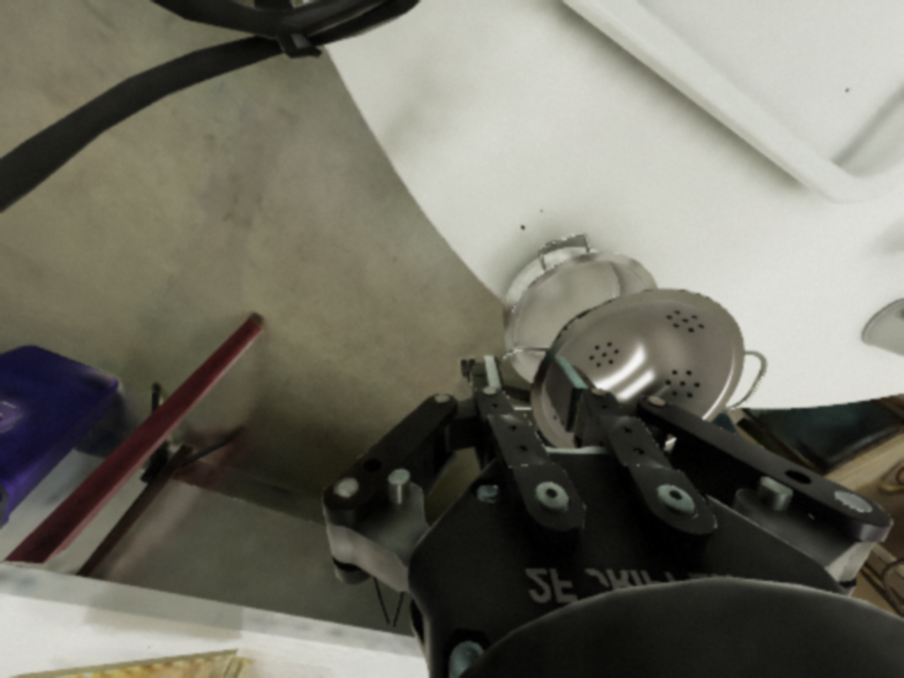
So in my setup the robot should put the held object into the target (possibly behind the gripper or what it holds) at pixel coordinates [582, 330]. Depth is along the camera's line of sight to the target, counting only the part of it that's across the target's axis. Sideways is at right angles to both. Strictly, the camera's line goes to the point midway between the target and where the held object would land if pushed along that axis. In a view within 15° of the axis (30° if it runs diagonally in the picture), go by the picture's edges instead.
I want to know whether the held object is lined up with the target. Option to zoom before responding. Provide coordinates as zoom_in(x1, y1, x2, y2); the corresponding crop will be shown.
zoom_in(470, 150, 730, 410)
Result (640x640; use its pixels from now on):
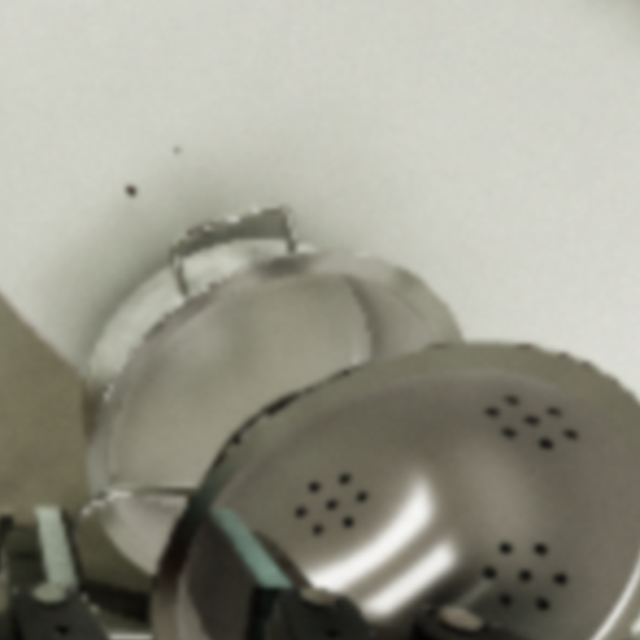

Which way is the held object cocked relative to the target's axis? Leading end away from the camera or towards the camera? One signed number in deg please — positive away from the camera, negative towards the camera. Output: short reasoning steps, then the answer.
Leading end at (318, 490)
30 mm back along its center line: (380, 558)
If it were straight, that would be at (387, 566)
The difference has a component of 10.3 px towards the camera
At about 3.41 px/mm, that's 10.3 / 3.41 = 3.0 mm
Its tail end leans asin(3.0 / 30) = 6° that way, so its leading end points away from the camera
Answer: 6

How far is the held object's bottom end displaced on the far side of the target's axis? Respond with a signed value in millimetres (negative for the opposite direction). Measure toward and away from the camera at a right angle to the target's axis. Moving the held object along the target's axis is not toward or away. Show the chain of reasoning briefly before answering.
Leading end at (318, 490), target at (277, 443)
Gap along the axis ≈ 18.4 mm
Pushed straight in, it lands at (285, 453)
Its miss has a component of 12.4 px away from the camera
Scale that way ≈ 3.03 px/mm
Offset = 12.4 / 3.03 = 4.1 mm
Answer: 4.1

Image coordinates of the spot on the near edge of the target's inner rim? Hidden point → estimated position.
(174, 330)

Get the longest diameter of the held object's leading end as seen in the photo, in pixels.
247 px

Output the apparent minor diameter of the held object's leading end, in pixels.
191 px

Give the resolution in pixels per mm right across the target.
4.0

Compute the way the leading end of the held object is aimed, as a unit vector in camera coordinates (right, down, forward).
[-0.01, -0.44, 0.90]

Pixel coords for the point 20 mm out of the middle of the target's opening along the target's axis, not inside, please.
(313, 483)

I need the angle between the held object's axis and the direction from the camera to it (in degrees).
37°
